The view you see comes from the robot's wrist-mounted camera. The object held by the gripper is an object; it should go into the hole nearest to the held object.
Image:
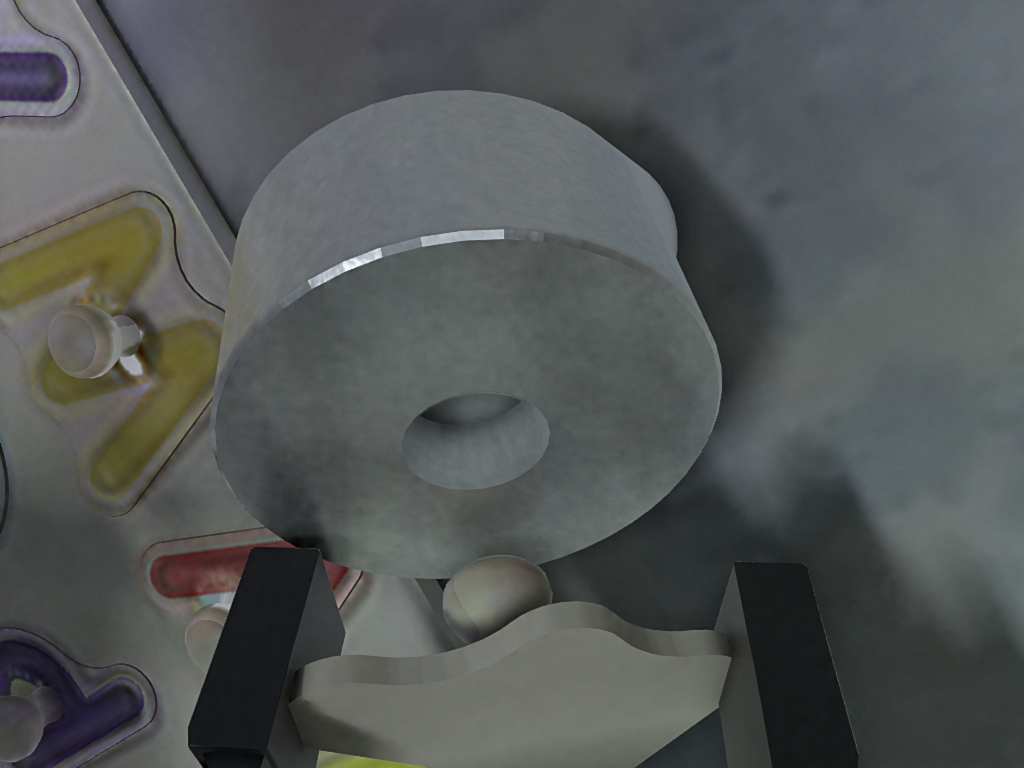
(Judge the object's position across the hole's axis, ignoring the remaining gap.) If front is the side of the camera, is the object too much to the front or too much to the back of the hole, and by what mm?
Too much to the back, 20 mm.
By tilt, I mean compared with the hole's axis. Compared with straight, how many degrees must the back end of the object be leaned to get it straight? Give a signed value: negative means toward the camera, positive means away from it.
+5°
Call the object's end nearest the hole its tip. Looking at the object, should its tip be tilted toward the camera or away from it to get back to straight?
toward
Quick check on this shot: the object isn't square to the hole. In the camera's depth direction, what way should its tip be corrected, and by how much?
Toward the camera, 5°
